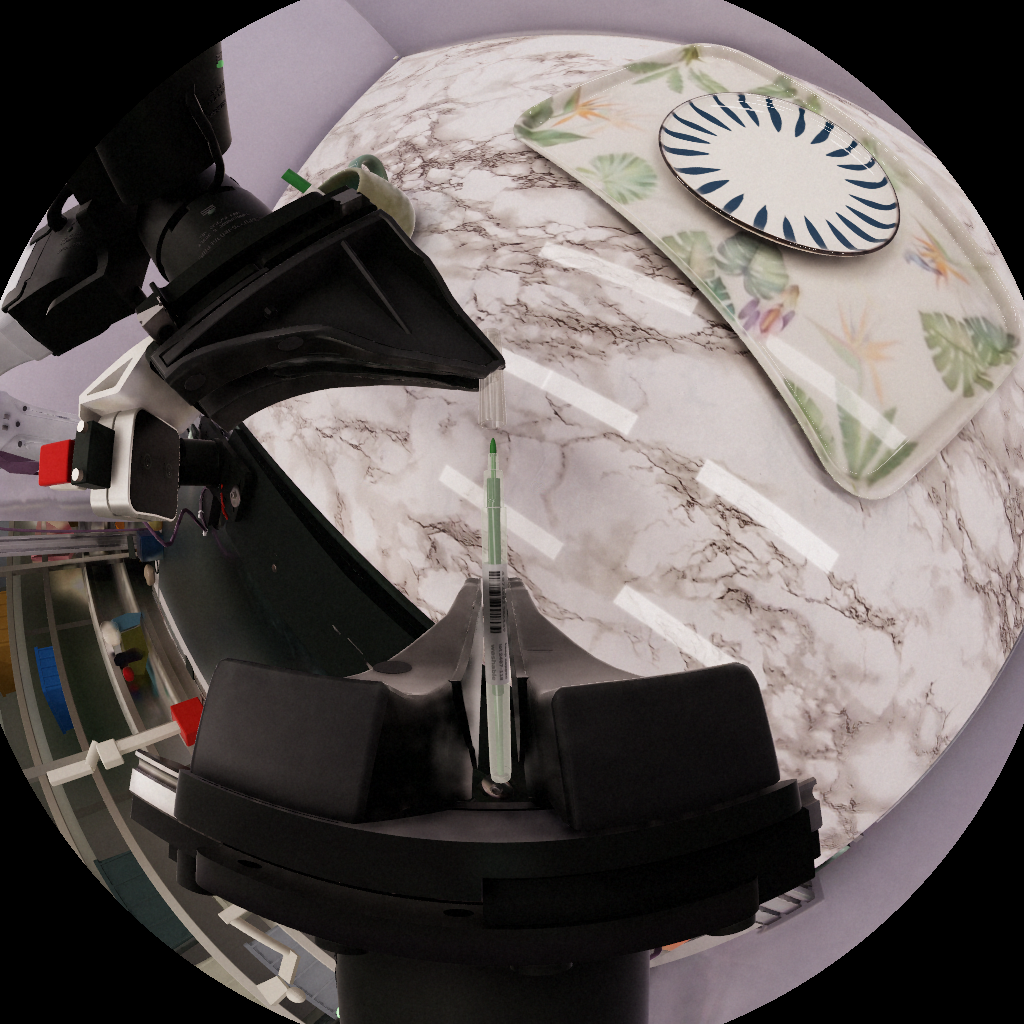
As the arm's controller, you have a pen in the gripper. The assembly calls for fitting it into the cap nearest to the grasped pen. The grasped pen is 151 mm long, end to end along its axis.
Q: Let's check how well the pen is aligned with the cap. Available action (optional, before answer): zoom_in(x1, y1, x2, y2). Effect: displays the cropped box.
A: zoom_in(450, 410, 550, 510)
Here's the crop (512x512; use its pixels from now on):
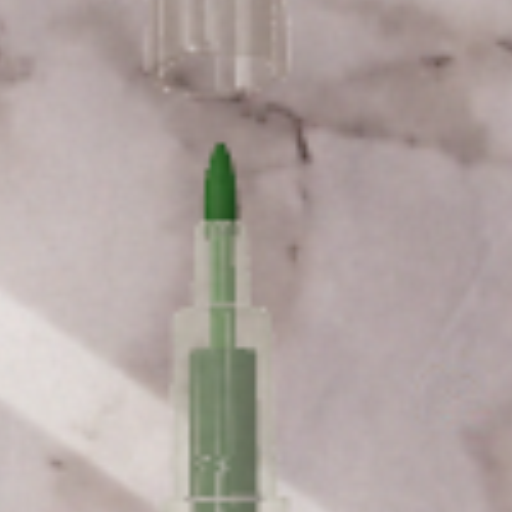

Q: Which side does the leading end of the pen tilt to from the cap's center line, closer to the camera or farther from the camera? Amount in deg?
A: closer, 6 degrees

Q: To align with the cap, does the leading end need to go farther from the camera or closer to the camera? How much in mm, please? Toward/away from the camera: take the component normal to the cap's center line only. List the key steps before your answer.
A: Leading end at [220, 142], cap at [219, 73]
Gap along the axis ≈ 3.6 mm
Pushed straight in, it lands at [218, 97]
Its miss has a component of 23.6 px farther from the camera
Scale that way ≈ 4.19 px/mm
Offset = 23.6 / 4.19 = 5.6 mm
Answer: closer, 5.6 mm

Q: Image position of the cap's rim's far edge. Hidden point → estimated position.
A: [219, 92]

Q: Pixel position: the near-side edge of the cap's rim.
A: [218, 54]

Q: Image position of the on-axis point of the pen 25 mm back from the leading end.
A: [224, 471]

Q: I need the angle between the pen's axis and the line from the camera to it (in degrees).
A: 79 degrees

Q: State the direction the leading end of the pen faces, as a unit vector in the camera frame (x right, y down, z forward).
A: [-0.02, -1.00, 0.00]

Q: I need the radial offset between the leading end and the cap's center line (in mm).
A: 5.6 mm
